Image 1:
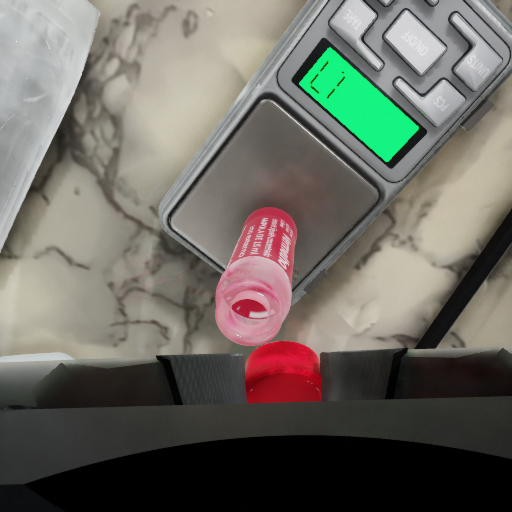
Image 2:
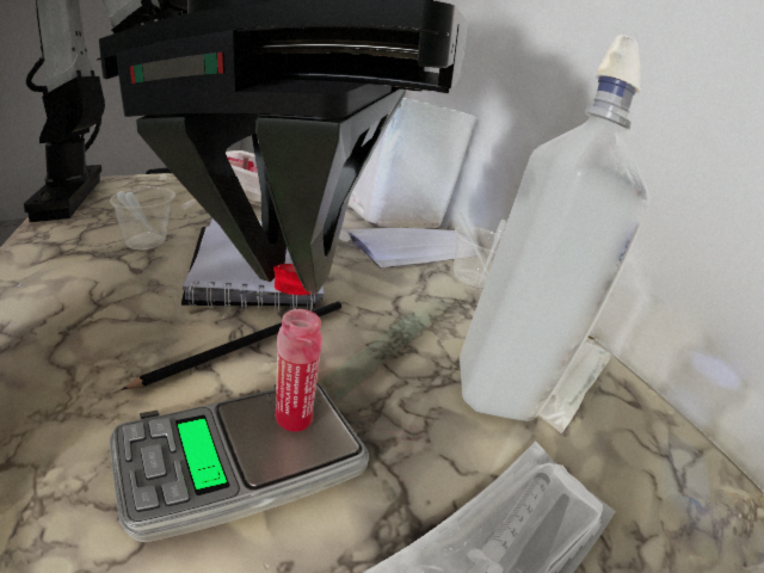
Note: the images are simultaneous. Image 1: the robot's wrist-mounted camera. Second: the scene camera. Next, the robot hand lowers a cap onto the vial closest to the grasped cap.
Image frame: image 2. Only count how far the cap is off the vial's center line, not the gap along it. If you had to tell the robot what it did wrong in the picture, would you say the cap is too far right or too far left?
I'd say it's too far left.
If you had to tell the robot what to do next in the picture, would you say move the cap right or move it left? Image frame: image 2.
I'd say move it right.
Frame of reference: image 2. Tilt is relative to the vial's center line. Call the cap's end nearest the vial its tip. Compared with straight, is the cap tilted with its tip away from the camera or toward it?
It's tilted with its tip toward the camera.
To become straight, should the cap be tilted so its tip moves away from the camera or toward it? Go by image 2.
It should be tilted so its tip moves away from the camera.
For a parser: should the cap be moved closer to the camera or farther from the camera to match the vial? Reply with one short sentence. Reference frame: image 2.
It should be moved closer to the camera.
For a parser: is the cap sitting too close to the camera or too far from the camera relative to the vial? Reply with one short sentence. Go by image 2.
It is too far from the camera.
